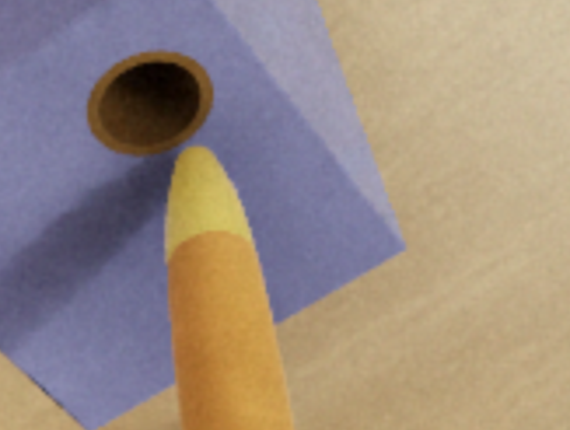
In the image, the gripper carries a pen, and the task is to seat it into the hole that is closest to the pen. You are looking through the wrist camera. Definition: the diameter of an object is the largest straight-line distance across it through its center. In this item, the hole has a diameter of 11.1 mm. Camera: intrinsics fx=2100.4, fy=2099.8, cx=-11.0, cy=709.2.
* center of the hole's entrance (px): (150, 104)
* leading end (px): (195, 159)
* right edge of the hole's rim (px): (200, 88)
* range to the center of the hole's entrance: 23.3 cm
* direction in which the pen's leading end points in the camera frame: [-0.05, -0.82, 0.57]
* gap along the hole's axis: 3.1 mm
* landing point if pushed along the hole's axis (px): (190, 140)

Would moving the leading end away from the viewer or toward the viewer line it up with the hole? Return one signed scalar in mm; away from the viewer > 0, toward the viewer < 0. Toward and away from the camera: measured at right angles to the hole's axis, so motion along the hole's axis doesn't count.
-6.4

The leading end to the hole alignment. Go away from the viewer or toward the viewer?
toward

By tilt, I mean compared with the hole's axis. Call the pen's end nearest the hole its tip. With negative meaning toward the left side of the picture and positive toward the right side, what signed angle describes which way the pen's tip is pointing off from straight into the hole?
+5°

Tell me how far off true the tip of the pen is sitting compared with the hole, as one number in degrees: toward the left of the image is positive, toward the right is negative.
-5°

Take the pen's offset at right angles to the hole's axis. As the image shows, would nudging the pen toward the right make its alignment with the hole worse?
Yes
